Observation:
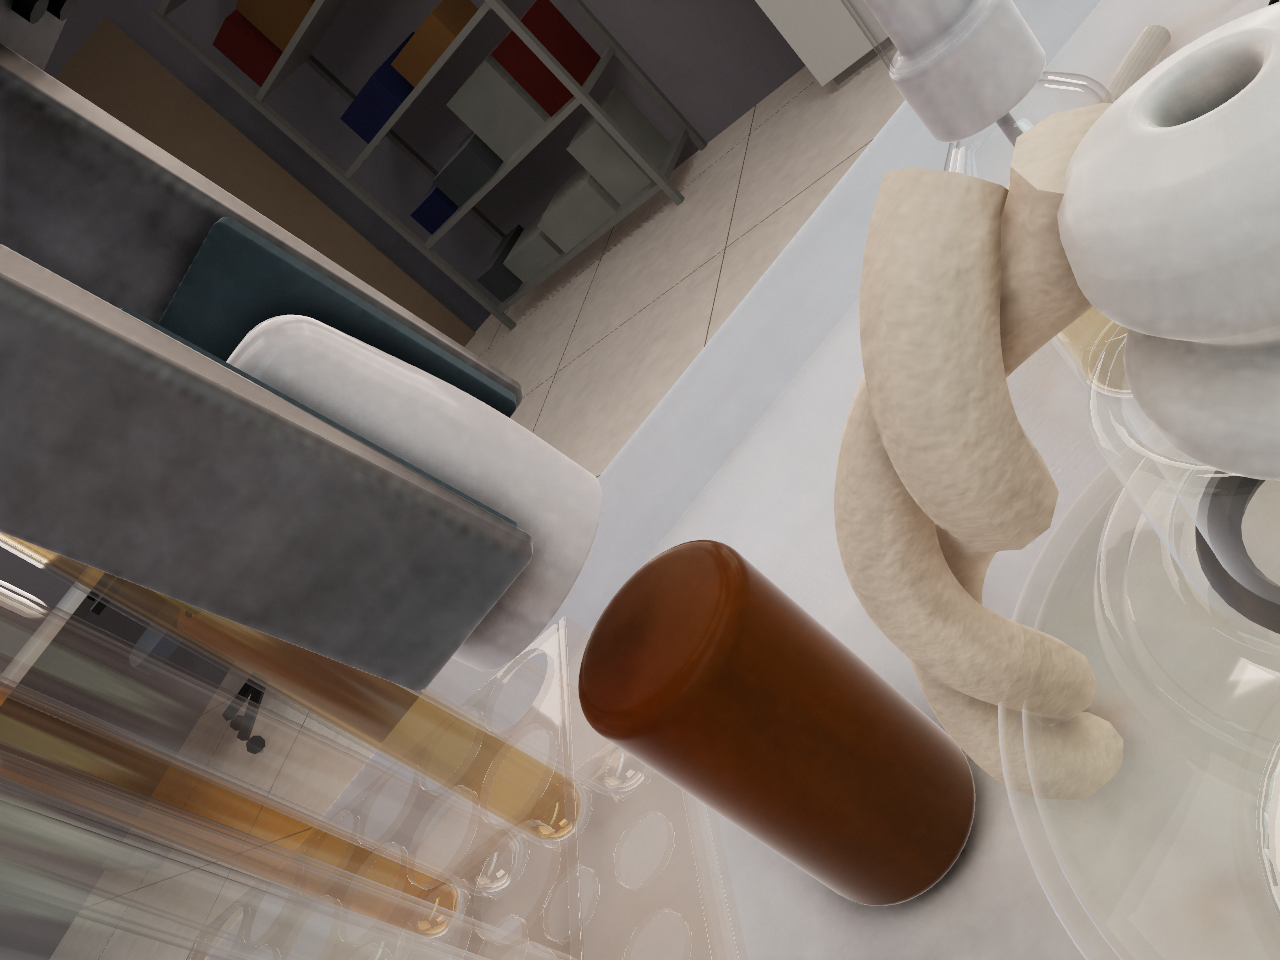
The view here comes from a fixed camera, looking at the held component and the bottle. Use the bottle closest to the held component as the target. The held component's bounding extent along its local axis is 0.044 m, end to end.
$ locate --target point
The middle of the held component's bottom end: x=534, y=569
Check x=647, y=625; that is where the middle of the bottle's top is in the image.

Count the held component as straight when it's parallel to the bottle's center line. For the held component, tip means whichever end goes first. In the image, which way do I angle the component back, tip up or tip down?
Tip down
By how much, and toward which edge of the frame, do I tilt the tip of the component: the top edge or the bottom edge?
5° toward the bottom edge
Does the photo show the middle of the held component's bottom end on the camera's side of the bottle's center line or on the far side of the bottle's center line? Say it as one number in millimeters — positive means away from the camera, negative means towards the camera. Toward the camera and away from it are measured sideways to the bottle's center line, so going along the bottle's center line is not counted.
2.0
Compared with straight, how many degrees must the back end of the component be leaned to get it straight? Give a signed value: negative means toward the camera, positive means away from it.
-3°
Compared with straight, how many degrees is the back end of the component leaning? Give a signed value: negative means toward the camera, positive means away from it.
+3°
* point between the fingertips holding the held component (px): x=474, y=518
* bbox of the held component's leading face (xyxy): [470, 474, 604, 672]
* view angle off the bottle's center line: 59°
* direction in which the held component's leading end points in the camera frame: [0.77, 0.51, 0.38]
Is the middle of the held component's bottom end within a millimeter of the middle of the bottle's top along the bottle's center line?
no
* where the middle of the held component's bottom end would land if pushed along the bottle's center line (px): x=629, y=638
